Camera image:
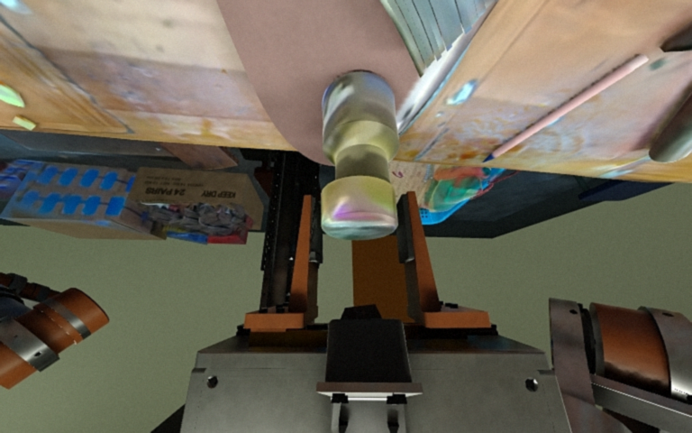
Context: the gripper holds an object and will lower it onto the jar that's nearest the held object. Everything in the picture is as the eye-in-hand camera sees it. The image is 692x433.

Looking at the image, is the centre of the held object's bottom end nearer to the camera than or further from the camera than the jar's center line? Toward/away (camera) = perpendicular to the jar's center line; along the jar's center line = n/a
Nearer
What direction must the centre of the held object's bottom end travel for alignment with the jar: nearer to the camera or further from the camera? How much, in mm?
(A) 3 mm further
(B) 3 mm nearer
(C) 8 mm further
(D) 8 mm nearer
C
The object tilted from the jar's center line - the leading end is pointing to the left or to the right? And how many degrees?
0°
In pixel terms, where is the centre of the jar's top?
(362, 187)
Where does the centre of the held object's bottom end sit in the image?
(357, 196)
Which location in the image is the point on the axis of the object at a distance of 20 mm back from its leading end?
(359, 226)
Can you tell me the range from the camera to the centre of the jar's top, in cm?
14.5 cm
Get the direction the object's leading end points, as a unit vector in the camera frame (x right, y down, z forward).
[-0.01, -0.93, 0.37]
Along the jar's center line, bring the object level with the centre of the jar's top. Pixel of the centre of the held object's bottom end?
(357, 182)
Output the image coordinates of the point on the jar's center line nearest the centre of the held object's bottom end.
(363, 201)
